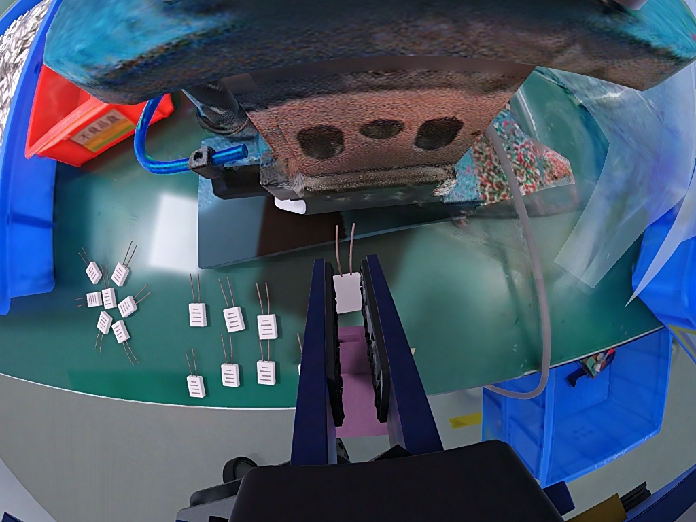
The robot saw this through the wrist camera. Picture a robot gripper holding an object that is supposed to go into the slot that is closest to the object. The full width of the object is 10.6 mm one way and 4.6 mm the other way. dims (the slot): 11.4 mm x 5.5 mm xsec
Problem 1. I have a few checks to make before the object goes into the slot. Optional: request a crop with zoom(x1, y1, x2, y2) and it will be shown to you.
zoom(240, 220, 450, 430)
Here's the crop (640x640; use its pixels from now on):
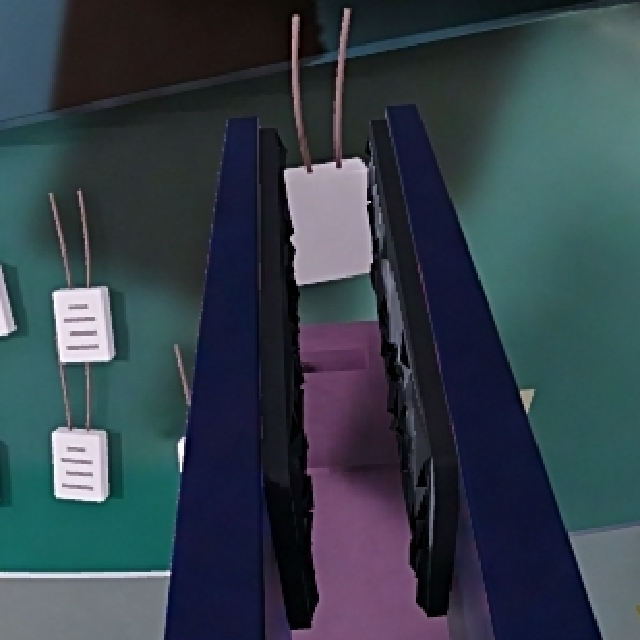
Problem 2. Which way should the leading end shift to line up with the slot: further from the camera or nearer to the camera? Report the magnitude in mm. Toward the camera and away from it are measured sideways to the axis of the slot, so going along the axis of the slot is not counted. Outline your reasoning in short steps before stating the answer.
Leading end at (332, 272), slot at (327, 360)
Gap along the axis ≈ 16.6 mm
Pushed straight in, it lands at (342, 378)
Its miss has a component of 18.5 px nearer to the camera
Scale that way ≈ 3.95 px/mm
Offset = 18.5 / 3.95 = 4.7 mm
Answer: Further, 4.7 mm
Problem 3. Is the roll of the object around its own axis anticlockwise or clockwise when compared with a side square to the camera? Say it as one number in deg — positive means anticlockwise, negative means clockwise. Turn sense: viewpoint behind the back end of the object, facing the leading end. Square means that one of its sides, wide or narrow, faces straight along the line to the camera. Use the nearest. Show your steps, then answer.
Across its leading end, its midline runs from (291, 279) to (371, 265)
Square to the camera, that would run from (291, 275) to (372, 268)
So it's rolled about 10° anticlockwise
Answer: 10
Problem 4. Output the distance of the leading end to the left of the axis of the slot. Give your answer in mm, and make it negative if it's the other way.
-1.7
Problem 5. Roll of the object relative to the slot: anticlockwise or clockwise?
Anticlockwise
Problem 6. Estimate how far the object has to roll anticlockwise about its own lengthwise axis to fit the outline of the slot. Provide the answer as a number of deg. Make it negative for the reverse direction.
-13
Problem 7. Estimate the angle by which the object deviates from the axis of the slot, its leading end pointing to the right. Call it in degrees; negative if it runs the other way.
-1
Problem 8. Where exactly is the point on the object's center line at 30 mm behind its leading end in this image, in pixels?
(313, 48)
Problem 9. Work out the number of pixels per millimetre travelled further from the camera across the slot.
3.8
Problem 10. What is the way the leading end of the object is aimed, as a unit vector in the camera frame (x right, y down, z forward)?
[0.07, 0.93, 0.35]
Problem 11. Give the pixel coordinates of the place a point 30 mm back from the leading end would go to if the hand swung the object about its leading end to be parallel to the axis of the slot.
(311, 47)
